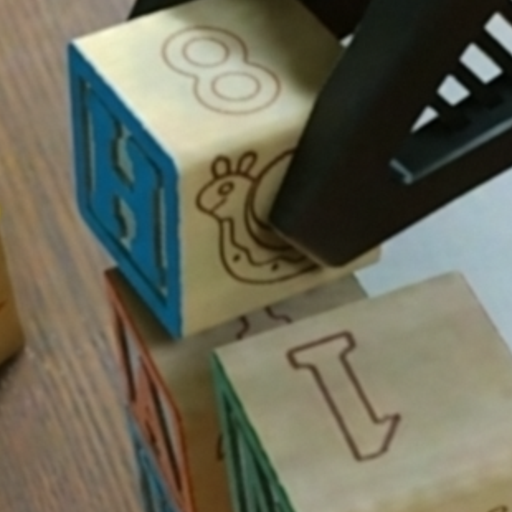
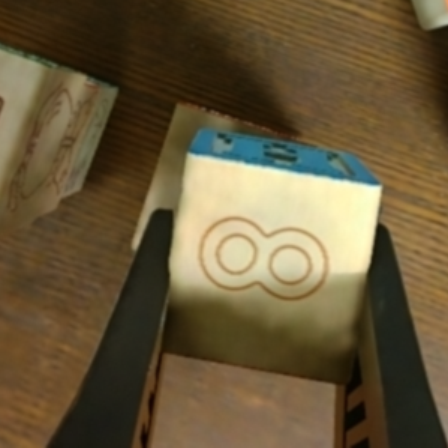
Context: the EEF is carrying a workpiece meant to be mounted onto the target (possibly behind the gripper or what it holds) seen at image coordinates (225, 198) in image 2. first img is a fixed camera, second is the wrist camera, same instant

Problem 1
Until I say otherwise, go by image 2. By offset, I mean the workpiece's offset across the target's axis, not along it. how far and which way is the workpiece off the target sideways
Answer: 7.5 mm right
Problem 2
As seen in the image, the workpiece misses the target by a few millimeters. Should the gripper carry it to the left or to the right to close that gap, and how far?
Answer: To the left, 7.5 mm
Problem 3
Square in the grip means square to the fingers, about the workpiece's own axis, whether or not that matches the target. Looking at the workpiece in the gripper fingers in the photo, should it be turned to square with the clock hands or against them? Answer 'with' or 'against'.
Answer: against
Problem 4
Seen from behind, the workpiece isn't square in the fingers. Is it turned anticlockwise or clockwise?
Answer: clockwise
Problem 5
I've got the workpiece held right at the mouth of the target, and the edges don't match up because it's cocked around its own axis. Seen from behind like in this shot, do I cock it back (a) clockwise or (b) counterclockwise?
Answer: a
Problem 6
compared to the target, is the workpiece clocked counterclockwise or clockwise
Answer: counterclockwise
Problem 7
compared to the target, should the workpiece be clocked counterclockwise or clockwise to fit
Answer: clockwise
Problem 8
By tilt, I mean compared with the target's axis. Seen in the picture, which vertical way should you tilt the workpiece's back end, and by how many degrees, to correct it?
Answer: Up, 6°
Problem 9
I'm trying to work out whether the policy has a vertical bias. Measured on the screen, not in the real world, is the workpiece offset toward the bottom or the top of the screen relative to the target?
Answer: Bottom
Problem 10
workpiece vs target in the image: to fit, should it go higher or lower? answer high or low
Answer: high
